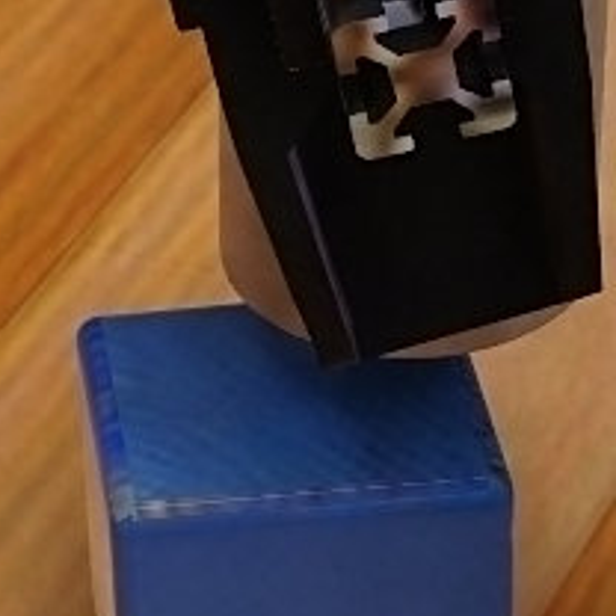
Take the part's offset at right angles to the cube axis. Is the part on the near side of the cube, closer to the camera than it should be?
No
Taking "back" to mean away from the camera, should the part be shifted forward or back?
forward
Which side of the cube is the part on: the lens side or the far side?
the far side
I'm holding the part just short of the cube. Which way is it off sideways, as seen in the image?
Right.
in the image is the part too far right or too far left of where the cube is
too far right
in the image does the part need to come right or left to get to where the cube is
left
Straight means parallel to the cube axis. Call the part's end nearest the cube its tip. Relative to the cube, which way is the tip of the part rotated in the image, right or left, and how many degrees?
Left, 2 degrees
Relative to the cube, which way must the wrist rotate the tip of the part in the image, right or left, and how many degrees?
Right, 2 degrees
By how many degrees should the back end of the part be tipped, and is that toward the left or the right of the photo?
2°, toward the left.
